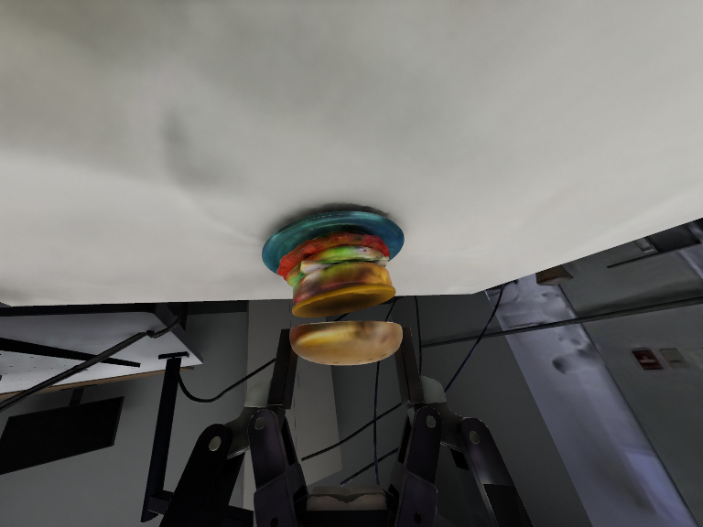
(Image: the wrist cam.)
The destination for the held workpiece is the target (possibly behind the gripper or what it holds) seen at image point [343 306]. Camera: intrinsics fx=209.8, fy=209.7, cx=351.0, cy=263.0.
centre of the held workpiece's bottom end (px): [346, 326]
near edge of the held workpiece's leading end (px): [345, 320]
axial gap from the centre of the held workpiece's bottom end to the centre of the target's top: 14 mm
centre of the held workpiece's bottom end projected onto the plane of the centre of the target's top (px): [343, 305]
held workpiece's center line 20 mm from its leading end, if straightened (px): [351, 361]

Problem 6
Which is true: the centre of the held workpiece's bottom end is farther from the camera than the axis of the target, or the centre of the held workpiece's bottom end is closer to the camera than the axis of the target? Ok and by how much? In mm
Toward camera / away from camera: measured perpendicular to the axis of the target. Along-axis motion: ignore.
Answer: Hard to tell from this view: somewhere between 14 mm closer and 0 mm. I'd look again from closer, or from another side.

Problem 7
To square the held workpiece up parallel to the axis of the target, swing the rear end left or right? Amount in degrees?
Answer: right, 7.8°

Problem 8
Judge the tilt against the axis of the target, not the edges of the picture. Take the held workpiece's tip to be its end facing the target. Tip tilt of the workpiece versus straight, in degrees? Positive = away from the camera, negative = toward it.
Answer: -1.6°

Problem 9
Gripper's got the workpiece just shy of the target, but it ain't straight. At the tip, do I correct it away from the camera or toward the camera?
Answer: Away
